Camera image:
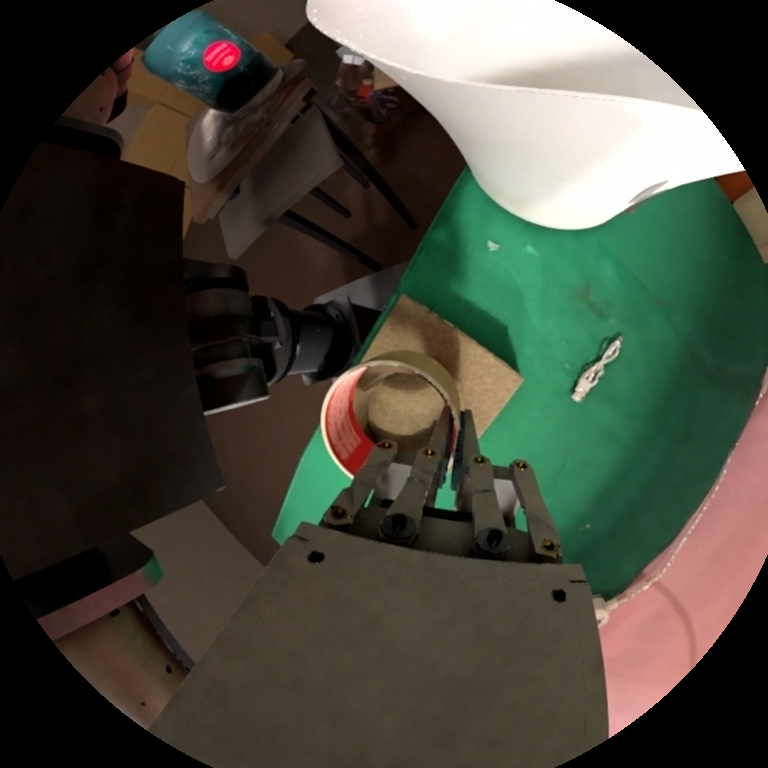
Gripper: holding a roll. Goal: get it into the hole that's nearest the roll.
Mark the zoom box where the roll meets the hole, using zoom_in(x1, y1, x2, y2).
zoom_in(300, 320, 520, 540)
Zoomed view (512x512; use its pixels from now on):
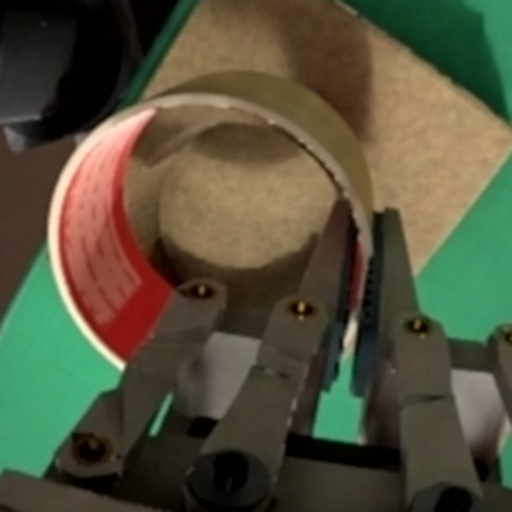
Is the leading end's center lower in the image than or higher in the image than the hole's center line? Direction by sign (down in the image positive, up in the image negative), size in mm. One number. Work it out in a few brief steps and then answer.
Leading end at (240, 202), hole at (231, 241)
Gap along the axis ≈ 24.3 mm
Pushed straight in, it lands at (263, 188)
Its miss has a component of 55.5 px up in the image
Scale that way ≈ 2.83 px/mm
Offset = 55.5 / 2.83 = 19.6 mm
=> -19.6
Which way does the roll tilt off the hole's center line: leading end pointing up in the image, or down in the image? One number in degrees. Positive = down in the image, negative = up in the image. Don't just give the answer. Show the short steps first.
Leading end at (240, 202)
30 mm back along its center line: (219, 235)
If it were straight, that would be at (204, 223)
The difference has a component of 11.0 px down in the image
At about 3.66 px/mm, that's 11.0 / 3.66 = 3.0 mm
Its back end leans asin(3.0 / 30) = 6° that way, so its leading end points up in the image
=> -6
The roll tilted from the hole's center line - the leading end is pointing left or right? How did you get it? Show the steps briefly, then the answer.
Leading end at (240, 202)
30 mm back along its center line: (219, 235)
If it were straight, that would be at (204, 223)
The difference has a component of 14.2 px right
At about 3.54 px/mm, that's 14.2 / 3.54 = 4.0 mm
Its back end leans asin(4.0 / 30) = 8° that way, so its leading end points left
=> Left
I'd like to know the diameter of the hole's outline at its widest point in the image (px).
236 px
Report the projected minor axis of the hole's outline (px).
216 px
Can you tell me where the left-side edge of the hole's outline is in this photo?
(125, 229)
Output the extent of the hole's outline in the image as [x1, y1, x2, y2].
[126, 122, 349, 351]
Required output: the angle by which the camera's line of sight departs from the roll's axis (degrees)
21°
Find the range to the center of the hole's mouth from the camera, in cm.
23.7 cm
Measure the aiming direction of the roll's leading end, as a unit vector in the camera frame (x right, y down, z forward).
[0.25, -0.22, 0.94]
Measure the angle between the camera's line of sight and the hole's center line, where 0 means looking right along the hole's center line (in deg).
24°
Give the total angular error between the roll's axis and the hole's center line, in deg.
10°
